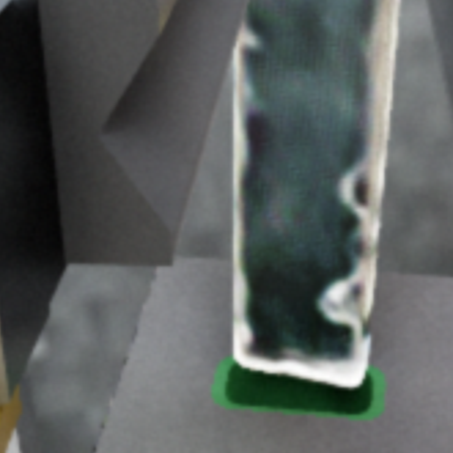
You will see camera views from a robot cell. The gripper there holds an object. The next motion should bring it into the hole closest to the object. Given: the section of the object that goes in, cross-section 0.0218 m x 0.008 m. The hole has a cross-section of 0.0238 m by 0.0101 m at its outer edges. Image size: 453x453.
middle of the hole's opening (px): (299, 386)
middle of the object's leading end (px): (300, 367)
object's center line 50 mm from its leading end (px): (310, 100)
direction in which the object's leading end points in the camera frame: [-0.03, 0.87, 0.49]
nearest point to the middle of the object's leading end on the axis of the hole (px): (299, 376)
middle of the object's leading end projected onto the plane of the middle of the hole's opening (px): (300, 377)
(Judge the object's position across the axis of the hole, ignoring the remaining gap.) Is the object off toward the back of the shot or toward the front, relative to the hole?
Toward the back
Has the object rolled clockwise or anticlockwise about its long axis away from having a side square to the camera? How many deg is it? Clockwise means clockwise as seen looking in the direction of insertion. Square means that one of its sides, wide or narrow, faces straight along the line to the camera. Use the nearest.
clockwise, 12.4°
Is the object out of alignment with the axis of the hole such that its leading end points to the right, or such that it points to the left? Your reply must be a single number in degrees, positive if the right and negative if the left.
-0.8
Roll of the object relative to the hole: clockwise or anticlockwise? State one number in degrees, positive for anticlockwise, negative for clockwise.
-7.7
